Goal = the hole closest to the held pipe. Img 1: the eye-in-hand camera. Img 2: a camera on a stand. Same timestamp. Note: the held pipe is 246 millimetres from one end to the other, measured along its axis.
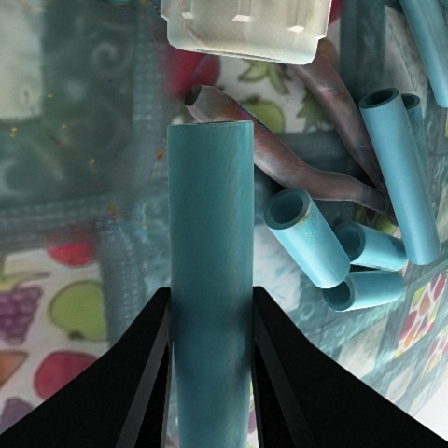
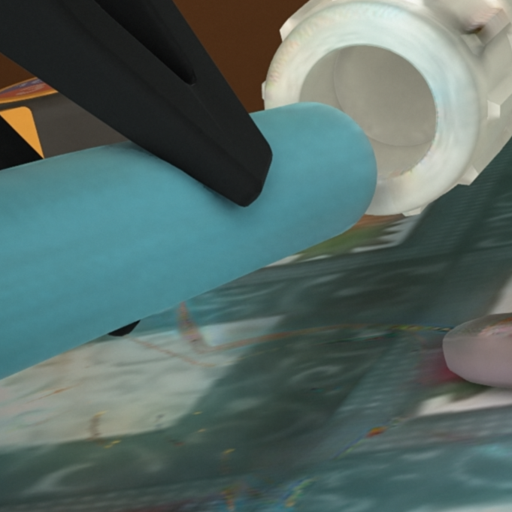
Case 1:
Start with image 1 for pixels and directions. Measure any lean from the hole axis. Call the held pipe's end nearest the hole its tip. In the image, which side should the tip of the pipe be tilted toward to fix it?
Right
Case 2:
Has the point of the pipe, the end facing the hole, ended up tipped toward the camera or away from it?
Away from it
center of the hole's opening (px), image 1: (240, 55)
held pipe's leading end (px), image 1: (210, 120)
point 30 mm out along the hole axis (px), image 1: (225, 177)
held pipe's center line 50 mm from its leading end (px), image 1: (211, 312)
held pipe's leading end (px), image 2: (311, 170)
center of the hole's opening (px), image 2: (366, 113)
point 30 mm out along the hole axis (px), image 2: (301, 173)
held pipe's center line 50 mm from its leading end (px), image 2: (172, 217)
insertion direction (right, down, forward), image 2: [0.34, -0.32, 0.89]
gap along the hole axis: 16 mm
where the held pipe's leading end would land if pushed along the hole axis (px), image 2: (346, 138)
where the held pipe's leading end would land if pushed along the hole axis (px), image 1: (218, 52)
